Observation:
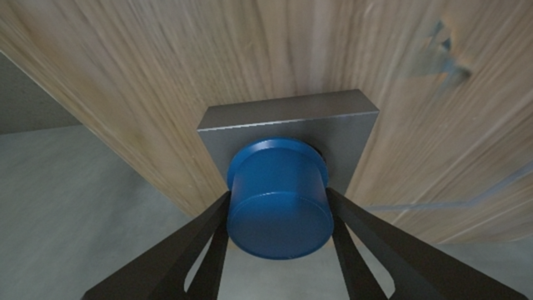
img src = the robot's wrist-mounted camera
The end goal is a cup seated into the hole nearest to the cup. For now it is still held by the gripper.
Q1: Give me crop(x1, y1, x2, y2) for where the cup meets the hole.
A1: crop(170, 50, 370, 250)
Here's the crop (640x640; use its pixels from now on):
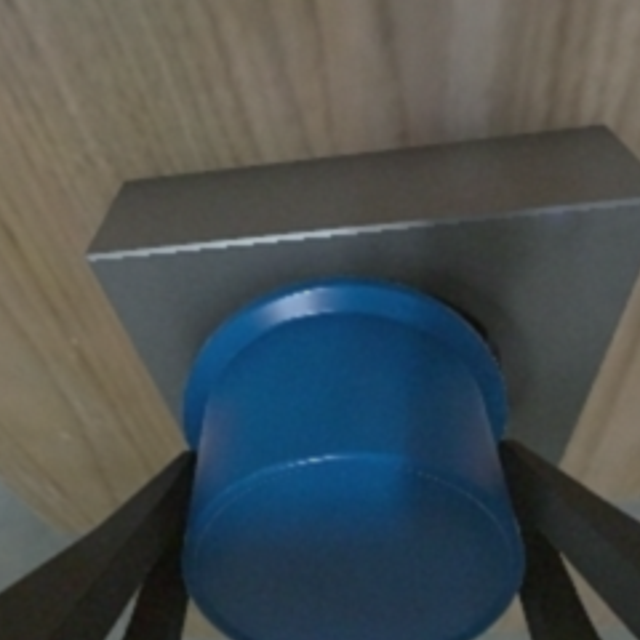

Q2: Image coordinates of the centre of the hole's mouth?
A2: [355, 392]

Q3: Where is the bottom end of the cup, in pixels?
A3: [342, 418]

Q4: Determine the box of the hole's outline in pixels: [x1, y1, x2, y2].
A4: [212, 285, 502, 465]

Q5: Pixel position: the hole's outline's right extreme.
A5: [500, 385]

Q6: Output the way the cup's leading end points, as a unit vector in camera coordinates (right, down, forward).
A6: [0.02, -0.48, 0.88]

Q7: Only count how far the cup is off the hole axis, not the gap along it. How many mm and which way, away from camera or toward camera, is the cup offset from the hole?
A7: 7.3 mm toward the camera.

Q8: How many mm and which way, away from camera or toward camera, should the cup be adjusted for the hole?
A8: 7.3 mm away from the camera.

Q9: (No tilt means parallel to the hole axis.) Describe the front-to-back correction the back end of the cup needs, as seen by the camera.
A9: Leaning away from the camera

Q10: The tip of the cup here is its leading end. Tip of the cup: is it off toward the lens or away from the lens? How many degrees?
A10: Away from the lens, 16°

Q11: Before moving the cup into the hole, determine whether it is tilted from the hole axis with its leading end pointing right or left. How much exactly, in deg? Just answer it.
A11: left, 1 deg
